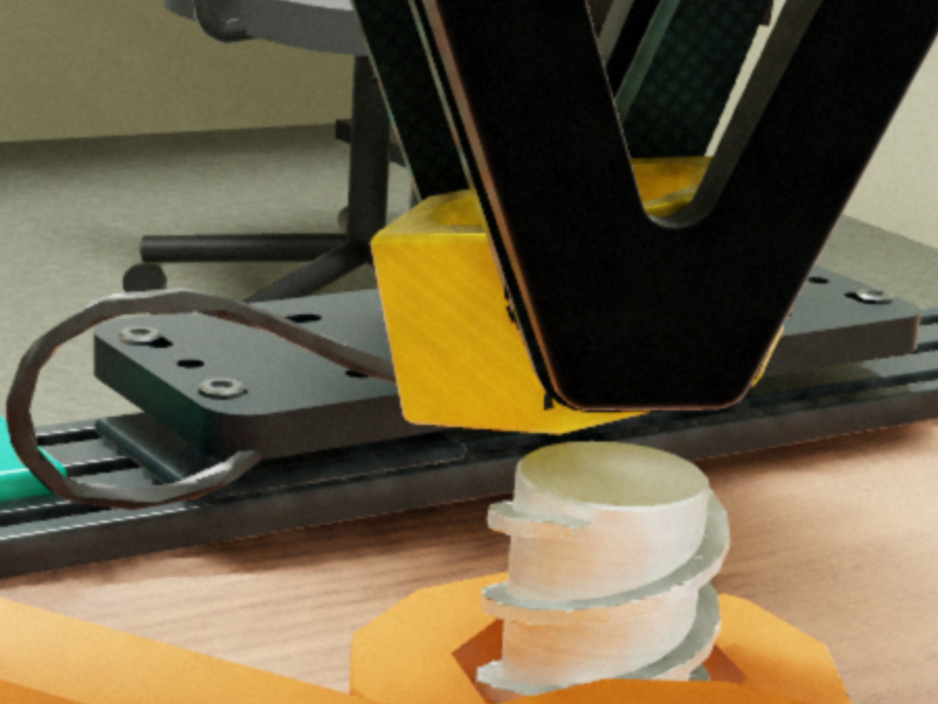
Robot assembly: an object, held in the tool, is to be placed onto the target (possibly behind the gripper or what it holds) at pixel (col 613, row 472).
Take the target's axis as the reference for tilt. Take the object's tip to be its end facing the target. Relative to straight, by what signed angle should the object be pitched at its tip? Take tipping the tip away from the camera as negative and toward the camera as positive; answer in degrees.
-3.8°
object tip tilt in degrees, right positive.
13.7
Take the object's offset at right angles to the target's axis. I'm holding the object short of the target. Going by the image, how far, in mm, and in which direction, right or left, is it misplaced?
2 mm, left
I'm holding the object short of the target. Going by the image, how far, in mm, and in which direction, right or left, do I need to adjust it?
2 mm, right
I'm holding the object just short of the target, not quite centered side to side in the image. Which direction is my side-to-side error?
Leftward.
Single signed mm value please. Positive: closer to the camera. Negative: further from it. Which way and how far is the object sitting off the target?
-7
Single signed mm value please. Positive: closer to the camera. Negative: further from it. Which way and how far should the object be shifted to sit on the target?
7
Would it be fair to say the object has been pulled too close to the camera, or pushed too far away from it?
pushed
